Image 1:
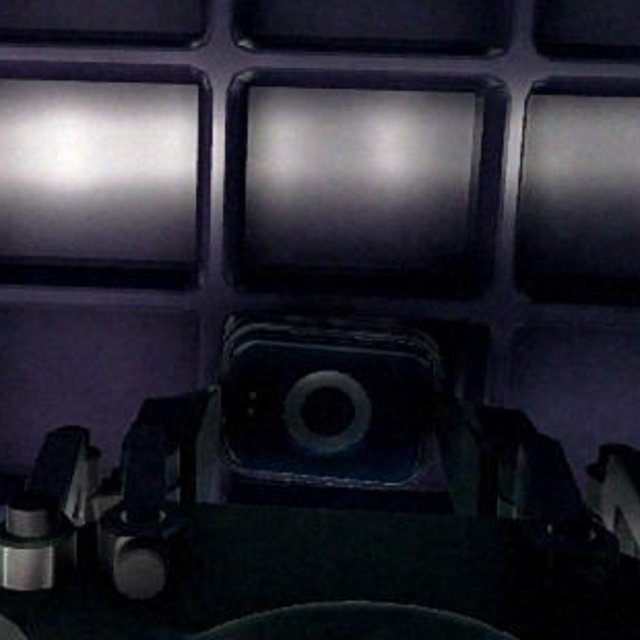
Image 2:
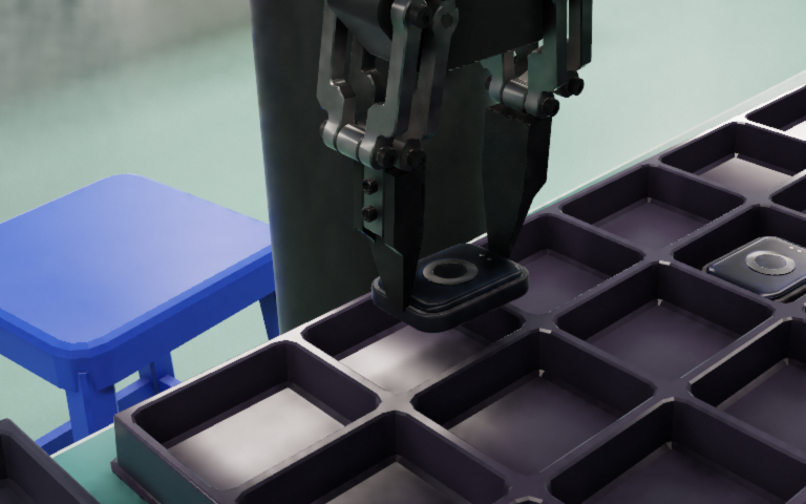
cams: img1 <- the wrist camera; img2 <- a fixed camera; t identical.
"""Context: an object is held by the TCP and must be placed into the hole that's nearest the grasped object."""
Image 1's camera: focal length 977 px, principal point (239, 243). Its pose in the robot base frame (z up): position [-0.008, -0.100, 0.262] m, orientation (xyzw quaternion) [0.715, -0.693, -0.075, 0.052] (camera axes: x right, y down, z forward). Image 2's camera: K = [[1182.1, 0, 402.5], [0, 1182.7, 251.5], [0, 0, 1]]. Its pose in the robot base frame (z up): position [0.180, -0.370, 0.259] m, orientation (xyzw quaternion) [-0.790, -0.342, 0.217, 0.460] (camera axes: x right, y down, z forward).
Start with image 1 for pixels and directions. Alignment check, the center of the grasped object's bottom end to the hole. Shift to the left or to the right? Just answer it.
Right

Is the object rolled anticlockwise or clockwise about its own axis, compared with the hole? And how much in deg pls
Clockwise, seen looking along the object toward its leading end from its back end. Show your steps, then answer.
Across its leading end, its midline runs from (219, 384) to (432, 405)
Matched to the hole, that would run from (219, 390) to (433, 399)
So it's rolled about 3° clockwise
Answer: 3 degrees clockwise

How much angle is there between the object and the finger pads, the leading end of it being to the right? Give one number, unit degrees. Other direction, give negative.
0

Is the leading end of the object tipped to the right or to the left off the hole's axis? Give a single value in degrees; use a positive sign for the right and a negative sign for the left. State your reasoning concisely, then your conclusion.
Leading end at (325, 395)
10 mm back along its center line: (327, 411)
If it were straight, that would be at (328, 409)
The difference has a component of 1.1 px to the left
At about 4.36 px/mm, that's 1.1 / 4.36 = 0.3 mm
Its back end leans asin(0.3 / 10) = 2° that way, so its leading end points to the right
Answer: 2

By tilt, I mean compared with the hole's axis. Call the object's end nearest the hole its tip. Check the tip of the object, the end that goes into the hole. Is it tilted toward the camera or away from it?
Toward the camera

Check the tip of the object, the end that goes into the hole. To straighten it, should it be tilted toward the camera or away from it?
Away from it

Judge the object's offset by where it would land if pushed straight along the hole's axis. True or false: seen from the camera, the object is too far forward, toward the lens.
True

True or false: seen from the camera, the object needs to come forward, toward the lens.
False
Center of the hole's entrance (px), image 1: (351, 421)
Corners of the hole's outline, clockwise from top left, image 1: (222, 309), (493, 319), (476, 529), (216, 517)
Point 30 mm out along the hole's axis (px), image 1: (362, 468)
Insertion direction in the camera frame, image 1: [0.04, -0.18, 0.98]
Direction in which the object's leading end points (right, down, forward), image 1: [0.05, -0.22, 0.97]
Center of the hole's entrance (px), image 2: (413, 327)
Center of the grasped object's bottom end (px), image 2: (450, 296)
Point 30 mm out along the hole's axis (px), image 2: (411, 256)
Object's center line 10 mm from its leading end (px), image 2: (450, 272)
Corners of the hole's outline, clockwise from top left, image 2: (294, 332), (428, 268), (531, 321), (396, 396)
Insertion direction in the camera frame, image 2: [0.03, 0.88, 0.48]
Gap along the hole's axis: 15.0 mm
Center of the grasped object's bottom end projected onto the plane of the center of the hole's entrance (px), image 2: (451, 331)
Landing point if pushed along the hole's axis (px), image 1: (322, 375)
